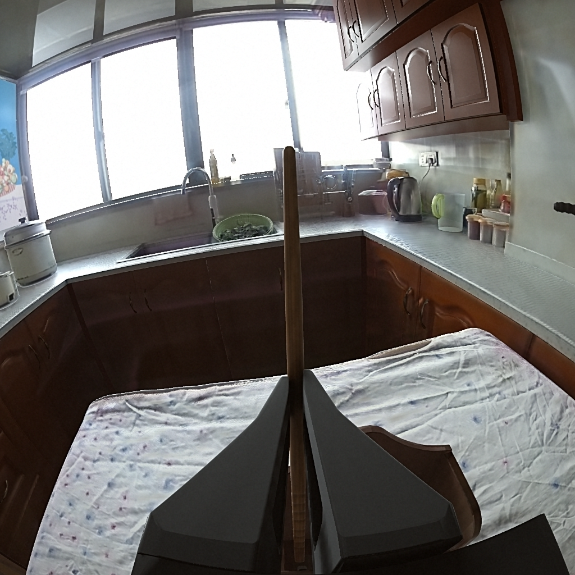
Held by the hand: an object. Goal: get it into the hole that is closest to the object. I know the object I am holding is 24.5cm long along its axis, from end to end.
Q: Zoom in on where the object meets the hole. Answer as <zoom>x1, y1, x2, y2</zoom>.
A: <zoom>260, 475, 360, 575</zoom>
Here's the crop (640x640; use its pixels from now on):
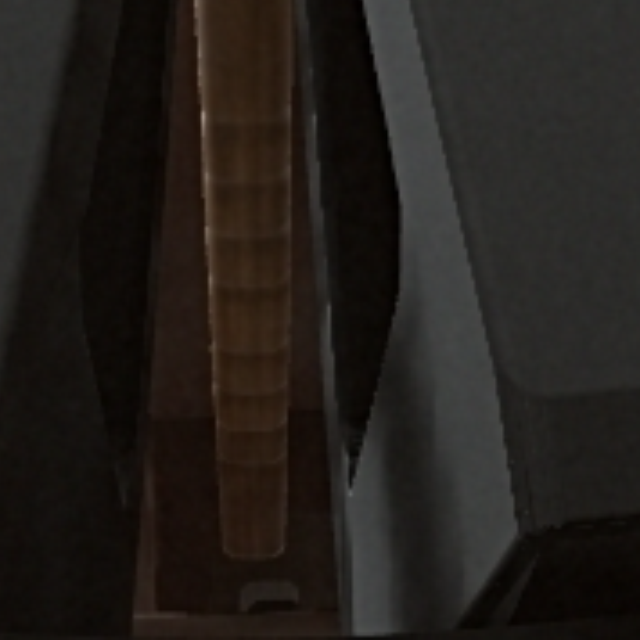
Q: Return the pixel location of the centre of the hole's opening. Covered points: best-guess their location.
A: (269, 605)
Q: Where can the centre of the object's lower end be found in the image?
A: (253, 535)
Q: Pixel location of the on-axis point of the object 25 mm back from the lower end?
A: (251, 453)
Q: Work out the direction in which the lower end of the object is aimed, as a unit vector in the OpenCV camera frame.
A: [0.03, 0.97, 0.25]
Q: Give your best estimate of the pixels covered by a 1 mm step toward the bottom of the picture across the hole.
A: 6.3
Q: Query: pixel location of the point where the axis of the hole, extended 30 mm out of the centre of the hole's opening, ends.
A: (253, 559)
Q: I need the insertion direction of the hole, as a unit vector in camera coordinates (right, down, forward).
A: [0.10, 0.92, 0.38]
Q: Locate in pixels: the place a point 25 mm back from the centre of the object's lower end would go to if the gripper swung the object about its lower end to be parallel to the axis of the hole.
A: (236, 481)
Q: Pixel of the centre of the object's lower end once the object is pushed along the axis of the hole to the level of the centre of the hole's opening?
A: (279, 615)
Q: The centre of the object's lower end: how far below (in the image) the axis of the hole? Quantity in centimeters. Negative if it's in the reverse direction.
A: 0.16
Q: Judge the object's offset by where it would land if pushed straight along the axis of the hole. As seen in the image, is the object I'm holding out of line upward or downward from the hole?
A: downward
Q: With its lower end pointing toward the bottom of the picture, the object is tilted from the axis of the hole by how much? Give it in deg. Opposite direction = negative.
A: 7.8
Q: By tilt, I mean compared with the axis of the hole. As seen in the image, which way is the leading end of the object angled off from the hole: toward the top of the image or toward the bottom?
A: bottom
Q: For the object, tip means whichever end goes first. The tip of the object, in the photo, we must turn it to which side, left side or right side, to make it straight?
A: right
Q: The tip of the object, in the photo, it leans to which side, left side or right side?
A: left
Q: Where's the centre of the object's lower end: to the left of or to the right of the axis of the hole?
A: right
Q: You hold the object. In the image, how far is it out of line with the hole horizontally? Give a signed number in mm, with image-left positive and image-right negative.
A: -1.4 mm
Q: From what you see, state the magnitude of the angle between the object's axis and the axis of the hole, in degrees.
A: 8.7
